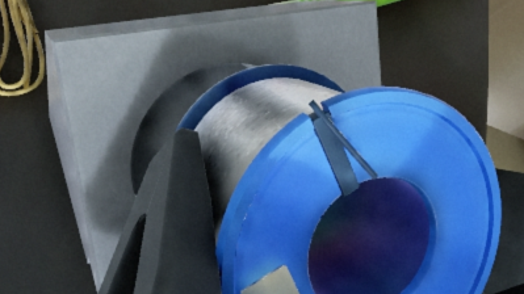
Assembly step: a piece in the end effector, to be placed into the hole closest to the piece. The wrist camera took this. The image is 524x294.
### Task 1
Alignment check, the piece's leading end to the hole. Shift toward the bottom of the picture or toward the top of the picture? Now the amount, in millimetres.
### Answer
3.0 mm down

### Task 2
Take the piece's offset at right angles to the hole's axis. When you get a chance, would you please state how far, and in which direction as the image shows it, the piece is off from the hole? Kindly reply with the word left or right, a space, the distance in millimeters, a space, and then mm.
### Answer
right 1.4 mm

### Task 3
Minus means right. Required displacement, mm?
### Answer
1.4 mm

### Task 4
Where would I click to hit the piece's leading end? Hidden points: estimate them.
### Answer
(272, 173)

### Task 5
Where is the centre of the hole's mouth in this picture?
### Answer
(231, 160)

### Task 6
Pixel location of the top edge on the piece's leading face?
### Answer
(272, 63)

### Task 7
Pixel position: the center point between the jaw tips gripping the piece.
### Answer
(288, 173)

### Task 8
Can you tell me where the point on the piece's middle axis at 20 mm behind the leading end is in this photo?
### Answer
(313, 203)

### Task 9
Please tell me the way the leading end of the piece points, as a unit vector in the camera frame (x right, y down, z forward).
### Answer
[-0.42, -0.18, 0.89]

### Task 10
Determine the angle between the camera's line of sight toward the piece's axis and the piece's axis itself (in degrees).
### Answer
28

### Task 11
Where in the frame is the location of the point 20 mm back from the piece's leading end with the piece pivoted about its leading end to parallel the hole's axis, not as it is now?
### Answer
(314, 202)

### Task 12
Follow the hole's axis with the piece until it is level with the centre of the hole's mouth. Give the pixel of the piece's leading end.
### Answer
(236, 147)

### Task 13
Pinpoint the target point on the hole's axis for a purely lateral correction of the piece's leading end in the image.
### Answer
(266, 187)

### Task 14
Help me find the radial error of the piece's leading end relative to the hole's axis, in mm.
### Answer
3.4

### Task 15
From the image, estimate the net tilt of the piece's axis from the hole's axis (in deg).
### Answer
1
